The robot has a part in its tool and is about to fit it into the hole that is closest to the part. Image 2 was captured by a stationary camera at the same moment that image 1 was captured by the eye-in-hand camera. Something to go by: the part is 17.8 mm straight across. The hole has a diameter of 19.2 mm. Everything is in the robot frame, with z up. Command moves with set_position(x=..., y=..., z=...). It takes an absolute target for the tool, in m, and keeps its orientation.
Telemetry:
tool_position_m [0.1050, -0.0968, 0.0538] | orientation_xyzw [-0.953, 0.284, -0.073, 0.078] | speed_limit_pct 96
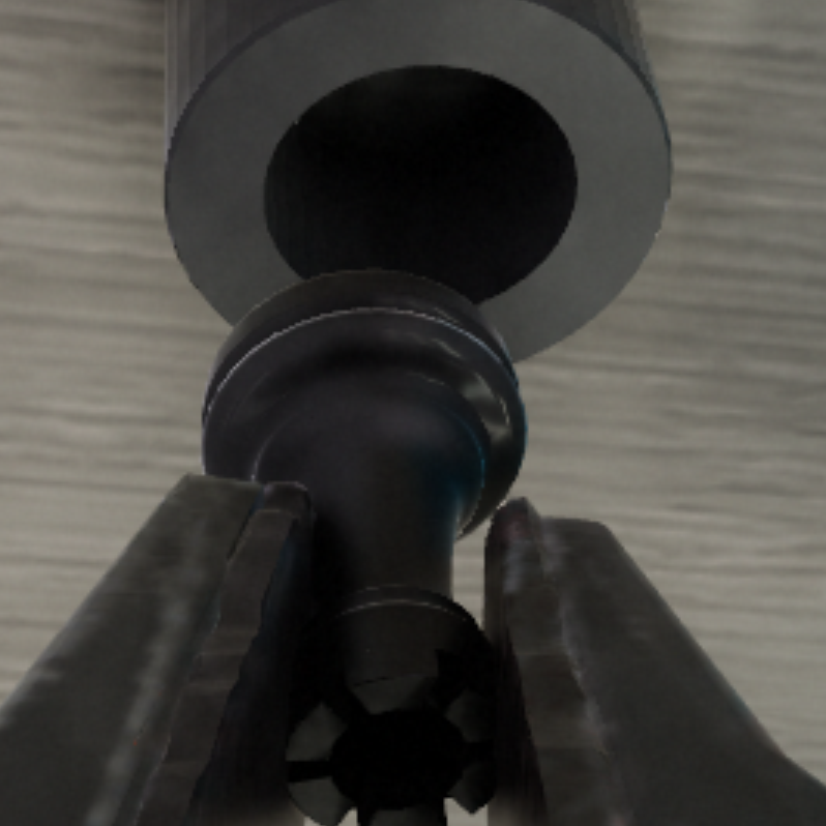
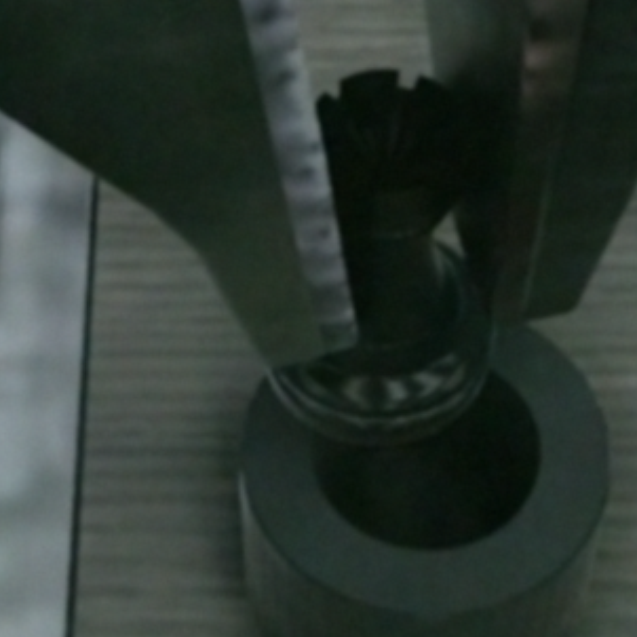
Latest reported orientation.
[-0.953, 0.284, -0.073, 0.078]
